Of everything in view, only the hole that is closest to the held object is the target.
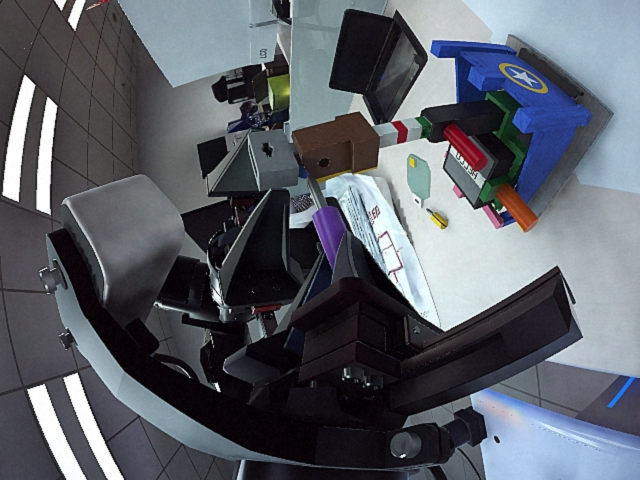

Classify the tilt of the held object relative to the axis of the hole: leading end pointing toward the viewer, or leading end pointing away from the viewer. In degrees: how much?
Toward, 4 degrees

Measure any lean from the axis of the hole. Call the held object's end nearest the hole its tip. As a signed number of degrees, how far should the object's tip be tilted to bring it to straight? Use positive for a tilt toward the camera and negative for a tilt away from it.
-4°
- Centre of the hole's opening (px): (324, 163)
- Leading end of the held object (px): (309, 176)
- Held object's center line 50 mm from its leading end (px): (336, 243)
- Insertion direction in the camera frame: [-0.32, -0.79, 0.52]
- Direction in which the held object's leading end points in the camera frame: [-0.32, -0.83, 0.46]

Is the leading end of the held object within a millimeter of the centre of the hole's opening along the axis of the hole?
No
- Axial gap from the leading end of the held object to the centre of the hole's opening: 4.3 mm
